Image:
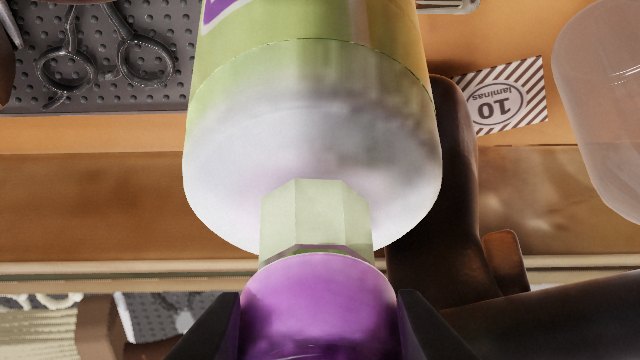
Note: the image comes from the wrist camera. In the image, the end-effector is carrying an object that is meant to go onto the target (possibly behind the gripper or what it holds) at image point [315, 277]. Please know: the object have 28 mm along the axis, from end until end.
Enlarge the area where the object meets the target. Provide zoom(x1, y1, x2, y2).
zoom(160, 120, 400, 360)
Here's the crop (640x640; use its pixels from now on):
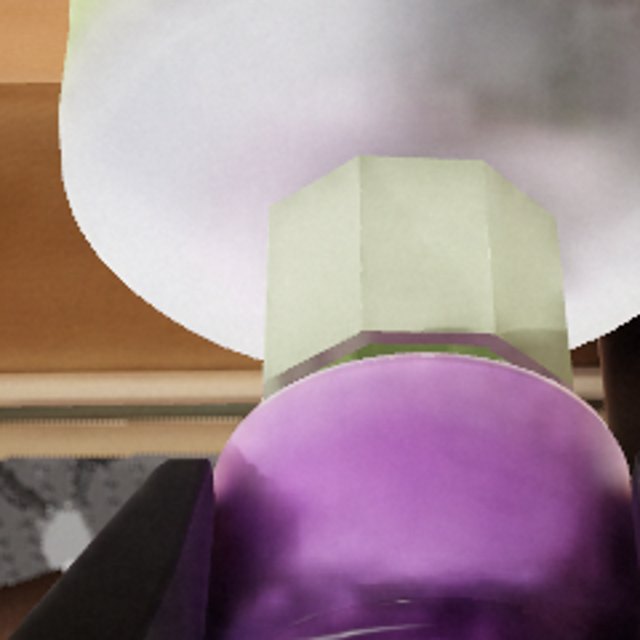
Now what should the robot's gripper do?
Swing the object's tail end 7.1° to the far side, pivoting on its leading end. Shift the object 1.6 mm to the far side. Then guide it straight on.
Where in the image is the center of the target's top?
[414, 420]
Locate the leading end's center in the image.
[420, 484]
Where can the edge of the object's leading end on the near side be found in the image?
[416, 344]
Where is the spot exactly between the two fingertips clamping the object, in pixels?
[424, 529]
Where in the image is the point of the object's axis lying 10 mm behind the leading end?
[424, 613]
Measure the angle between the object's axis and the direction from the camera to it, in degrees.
52.2
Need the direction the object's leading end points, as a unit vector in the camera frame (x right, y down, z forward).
[-0.03, -0.68, 0.74]
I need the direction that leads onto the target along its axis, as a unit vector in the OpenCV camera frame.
[-0.03, -0.76, 0.65]
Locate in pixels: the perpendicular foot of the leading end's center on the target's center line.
[416, 496]
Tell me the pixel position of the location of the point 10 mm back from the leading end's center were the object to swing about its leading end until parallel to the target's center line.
[424, 623]
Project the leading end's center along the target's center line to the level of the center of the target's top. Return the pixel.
[418, 407]
